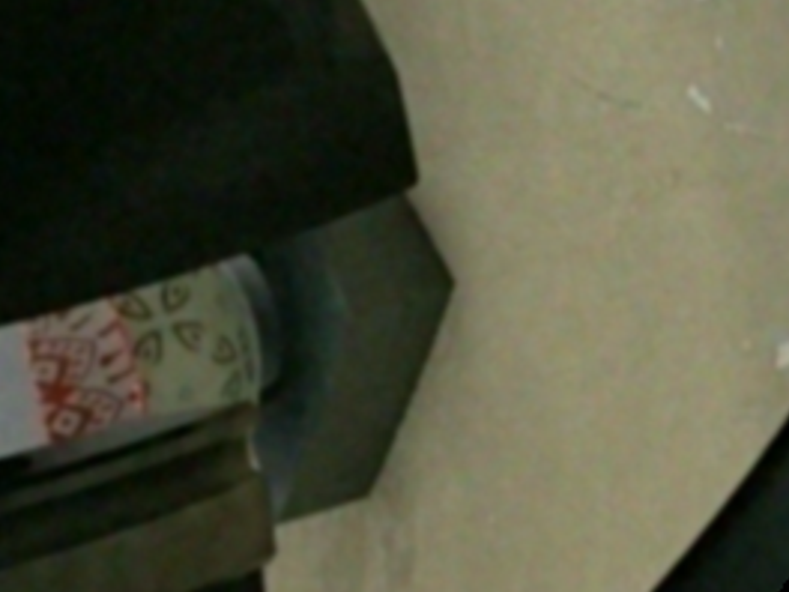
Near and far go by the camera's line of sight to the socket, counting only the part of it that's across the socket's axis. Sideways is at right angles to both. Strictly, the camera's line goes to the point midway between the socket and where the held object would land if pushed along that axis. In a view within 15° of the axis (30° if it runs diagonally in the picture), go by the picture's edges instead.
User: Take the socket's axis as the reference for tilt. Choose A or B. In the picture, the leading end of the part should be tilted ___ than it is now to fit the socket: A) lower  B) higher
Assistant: A
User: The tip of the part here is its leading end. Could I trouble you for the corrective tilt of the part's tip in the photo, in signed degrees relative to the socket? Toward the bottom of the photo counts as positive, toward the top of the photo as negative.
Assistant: +10°
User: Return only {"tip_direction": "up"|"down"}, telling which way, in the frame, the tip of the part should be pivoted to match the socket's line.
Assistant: {"tip_direction": "down"}
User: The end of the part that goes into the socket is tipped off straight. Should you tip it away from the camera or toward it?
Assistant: toward
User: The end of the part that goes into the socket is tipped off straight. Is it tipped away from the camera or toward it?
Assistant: away
